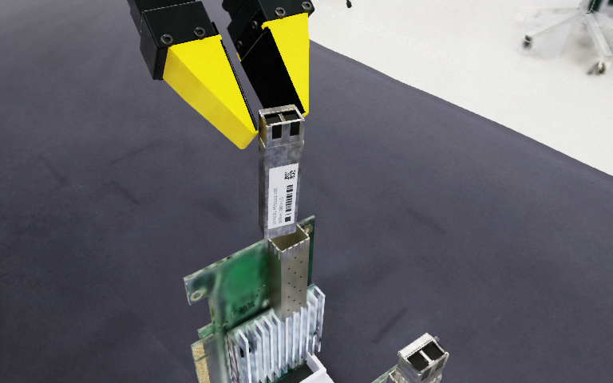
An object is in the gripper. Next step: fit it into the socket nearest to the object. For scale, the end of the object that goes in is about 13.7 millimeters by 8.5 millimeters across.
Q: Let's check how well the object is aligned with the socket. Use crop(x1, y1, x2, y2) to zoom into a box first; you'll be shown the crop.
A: crop(190, 120, 370, 300)
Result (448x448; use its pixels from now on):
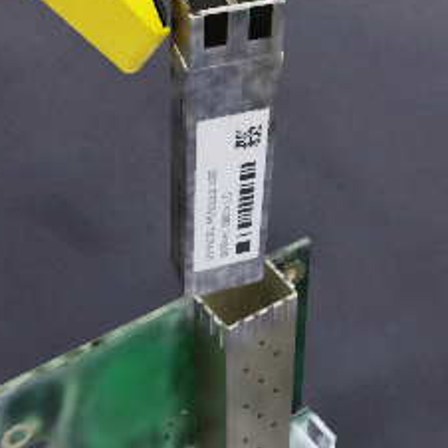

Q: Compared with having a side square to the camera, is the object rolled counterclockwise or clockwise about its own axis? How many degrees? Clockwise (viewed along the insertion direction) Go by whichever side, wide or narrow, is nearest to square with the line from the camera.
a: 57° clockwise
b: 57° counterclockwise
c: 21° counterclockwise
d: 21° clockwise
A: c

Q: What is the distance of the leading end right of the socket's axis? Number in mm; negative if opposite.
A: -5

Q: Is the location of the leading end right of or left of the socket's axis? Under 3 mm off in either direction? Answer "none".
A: Left

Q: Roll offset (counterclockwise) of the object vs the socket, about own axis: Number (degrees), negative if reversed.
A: -15

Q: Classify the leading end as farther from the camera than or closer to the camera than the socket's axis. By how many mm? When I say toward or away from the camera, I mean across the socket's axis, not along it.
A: Closer, 1 mm

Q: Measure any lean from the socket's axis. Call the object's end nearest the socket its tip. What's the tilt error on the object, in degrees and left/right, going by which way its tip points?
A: 2° left

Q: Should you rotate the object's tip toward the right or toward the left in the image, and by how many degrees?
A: Toward the right, 2°

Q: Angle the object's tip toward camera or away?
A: toward

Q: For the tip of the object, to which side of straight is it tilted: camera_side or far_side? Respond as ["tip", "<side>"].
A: ["tip", "far_side"]
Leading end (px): (216, 272)
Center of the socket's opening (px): (245, 292)
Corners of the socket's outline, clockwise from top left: (194, 292), (262, 259), (295, 292), (227, 327)
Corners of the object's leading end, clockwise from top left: (168, 263), (246, 245), (263, 281), (184, 301)
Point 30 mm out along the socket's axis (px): (247, 157)
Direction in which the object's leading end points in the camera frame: [-0.07, 0.72, 0.69]
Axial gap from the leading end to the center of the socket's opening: 6 mm
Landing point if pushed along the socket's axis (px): (216, 298)
